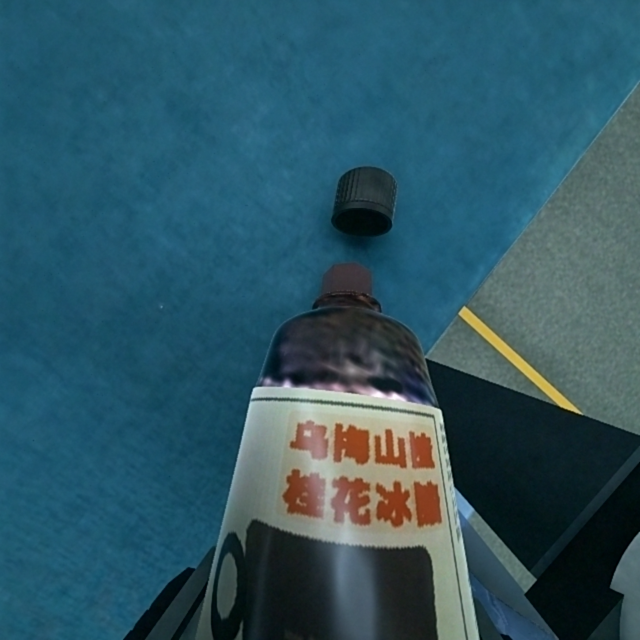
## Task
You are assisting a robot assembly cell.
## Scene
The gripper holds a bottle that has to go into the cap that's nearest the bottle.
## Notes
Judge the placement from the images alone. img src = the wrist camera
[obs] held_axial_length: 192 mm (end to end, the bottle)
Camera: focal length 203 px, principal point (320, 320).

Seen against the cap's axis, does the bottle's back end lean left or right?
Right
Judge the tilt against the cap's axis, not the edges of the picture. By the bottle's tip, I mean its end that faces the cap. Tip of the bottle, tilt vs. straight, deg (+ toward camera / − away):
-27°
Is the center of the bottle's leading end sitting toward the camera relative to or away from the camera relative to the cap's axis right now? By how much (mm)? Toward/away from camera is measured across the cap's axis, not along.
2 mm toward
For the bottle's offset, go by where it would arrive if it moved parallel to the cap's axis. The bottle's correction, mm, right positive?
3 mm
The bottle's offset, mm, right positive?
-3 mm
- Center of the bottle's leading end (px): (347, 279)
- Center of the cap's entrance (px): (361, 224)
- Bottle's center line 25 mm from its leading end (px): (345, 324)
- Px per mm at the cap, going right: 2.0
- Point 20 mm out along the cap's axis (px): (355, 263)
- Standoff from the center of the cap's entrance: 29 mm
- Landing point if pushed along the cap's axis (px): (356, 222)
